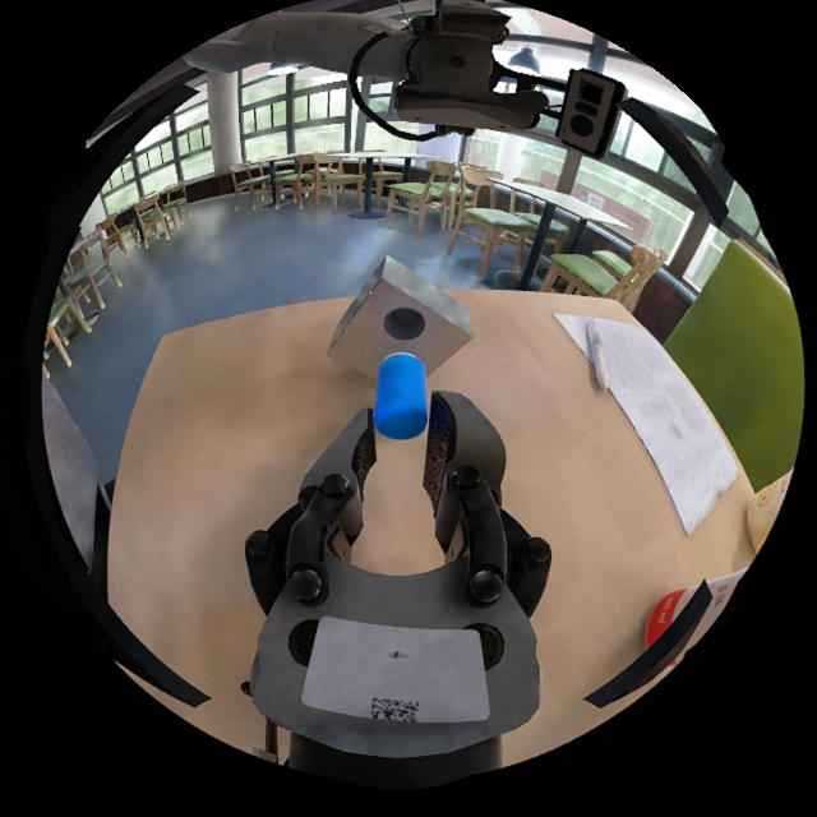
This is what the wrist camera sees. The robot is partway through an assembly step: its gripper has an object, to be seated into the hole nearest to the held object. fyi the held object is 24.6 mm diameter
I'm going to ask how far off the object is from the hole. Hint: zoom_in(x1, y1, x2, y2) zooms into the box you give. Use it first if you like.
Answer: zoom_in(290, 250, 490, 450)
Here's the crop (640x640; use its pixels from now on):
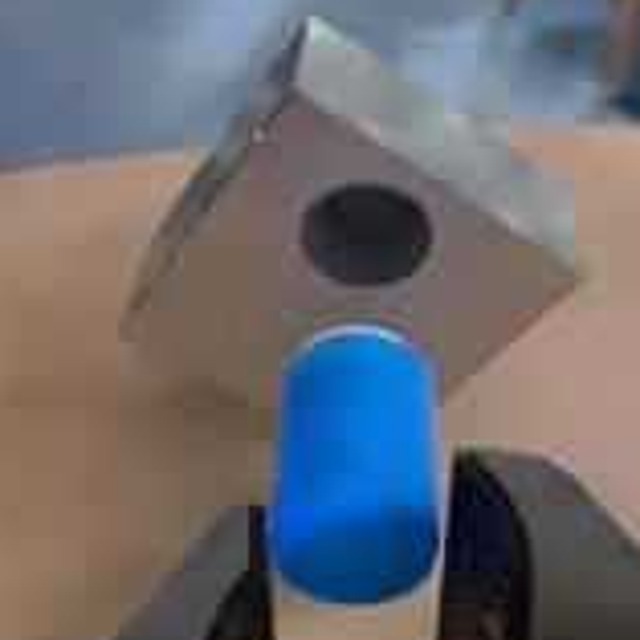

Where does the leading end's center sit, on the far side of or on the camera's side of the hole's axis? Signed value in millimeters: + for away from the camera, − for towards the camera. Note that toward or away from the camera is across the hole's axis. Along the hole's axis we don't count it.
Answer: 3.5

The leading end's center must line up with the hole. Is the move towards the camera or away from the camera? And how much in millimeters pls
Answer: towards, 3.5 mm

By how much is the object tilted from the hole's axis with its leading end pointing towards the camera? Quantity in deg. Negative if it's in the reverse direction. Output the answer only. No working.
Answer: -4

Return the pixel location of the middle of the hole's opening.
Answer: x=366, y=237

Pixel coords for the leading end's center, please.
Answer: x=358, y=391

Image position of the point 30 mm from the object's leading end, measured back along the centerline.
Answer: x=354, y=531

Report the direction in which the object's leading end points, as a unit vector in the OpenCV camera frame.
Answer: [0.00, -0.75, 0.66]

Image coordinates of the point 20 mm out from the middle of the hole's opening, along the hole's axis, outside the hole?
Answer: x=361, y=304

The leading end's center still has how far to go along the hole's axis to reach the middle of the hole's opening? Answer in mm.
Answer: 37.9 mm

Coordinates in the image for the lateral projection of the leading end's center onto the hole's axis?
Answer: x=357, y=376

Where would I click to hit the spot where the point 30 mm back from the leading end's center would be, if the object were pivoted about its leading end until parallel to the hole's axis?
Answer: x=349, y=541

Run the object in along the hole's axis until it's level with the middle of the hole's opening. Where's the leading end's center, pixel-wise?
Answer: x=366, y=251
